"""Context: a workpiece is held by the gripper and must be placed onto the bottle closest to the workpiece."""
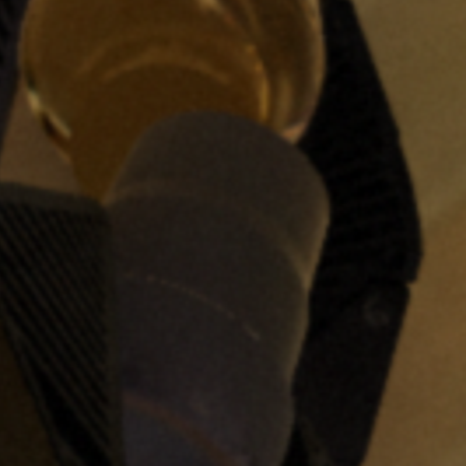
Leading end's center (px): (227, 192)
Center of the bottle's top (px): (165, 150)
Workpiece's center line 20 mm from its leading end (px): (177, 308)
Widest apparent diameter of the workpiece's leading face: 211 px
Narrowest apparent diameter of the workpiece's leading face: 149 px
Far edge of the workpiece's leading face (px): (229, 267)
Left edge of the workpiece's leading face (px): (125, 167)
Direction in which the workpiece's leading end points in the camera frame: [0.24, -0.59, 0.77]
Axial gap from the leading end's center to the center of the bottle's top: 9.9 mm

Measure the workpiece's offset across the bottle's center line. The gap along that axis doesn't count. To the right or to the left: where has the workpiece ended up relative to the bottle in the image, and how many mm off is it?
To the right, 8.1 mm

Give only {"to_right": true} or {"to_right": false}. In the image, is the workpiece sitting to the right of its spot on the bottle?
{"to_right": true}

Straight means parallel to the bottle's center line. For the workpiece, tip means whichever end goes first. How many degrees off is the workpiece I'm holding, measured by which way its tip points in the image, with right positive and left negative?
15.5°

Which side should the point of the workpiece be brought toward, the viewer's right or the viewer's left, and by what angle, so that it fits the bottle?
The viewer's left, 15.5°

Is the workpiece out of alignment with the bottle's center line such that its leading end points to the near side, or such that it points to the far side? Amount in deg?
15.9° to the near side

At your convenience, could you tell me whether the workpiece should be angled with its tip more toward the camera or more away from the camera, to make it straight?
Away
